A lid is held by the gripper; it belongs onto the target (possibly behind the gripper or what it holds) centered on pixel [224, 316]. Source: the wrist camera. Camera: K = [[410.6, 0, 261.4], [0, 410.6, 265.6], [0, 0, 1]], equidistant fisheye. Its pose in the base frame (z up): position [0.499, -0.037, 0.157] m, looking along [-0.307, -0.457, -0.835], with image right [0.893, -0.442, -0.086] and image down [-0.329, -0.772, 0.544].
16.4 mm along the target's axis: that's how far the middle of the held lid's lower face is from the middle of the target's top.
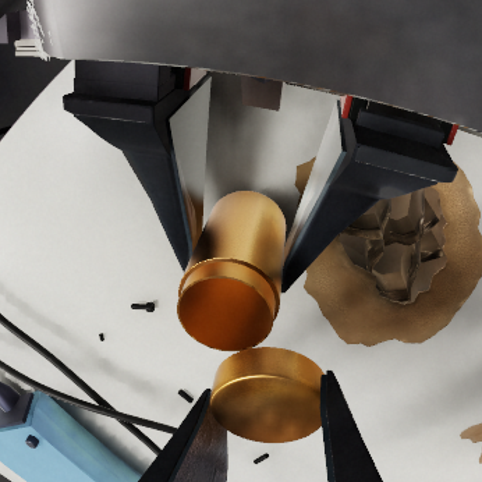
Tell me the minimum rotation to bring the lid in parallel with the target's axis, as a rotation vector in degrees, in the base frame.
[-1, 0, 0]

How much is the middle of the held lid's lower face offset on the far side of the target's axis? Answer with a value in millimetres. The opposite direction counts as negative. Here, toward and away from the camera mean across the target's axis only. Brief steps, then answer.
Leading end at [270, 386], target at [224, 316]
Gap along the axis ≈ 16.4 mm
Pushed straight on, it lands at [274, 347]
Its miss has a component of 22.6 px further from the camera
Scale that way ≈ 2.32 px/mm
Offset = 22.6 / 2.32 = 9.7 mm
=> 9.7

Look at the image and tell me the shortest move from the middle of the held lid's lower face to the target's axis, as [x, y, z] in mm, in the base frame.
[-8.6, 17.7, 0.0]

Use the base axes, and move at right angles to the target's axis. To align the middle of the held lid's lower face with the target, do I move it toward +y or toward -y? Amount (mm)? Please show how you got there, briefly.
Move to the right ≈ -17.1 mm, along [0.83, -0.56, 0.00]
Move further from the camera ≈ -9.8 mm, along [-0.56, -0.83, 0.00]
y: -17.1 × -0.56 + -9.8 × -0.83 = 17.7 mm
=> +y, 17.7 mm

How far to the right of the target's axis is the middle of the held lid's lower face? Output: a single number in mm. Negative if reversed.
17.1

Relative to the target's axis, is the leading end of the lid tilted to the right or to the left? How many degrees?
0°

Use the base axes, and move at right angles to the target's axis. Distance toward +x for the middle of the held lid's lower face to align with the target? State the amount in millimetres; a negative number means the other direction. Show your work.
Move to the right ≈ -17.1 mm, along [0.83, -0.56, 0.00]
Move further from the camera ≈ -9.8 mm, along [-0.56, -0.83, 0.00]
x: -17.1 × 0.83 + -9.8 × -0.56 = -8.7 mm
=> -8.7

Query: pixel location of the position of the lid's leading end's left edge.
[214, 376]

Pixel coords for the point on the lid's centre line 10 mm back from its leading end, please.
[268, 413]

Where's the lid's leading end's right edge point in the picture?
[325, 393]

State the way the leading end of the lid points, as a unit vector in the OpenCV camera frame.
[0.09, -0.55, 0.83]

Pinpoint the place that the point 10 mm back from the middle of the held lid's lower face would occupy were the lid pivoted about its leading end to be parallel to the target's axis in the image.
[268, 412]

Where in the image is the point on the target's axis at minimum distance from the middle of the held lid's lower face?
[215, 354]

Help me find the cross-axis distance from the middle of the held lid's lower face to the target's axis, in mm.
19.7 mm
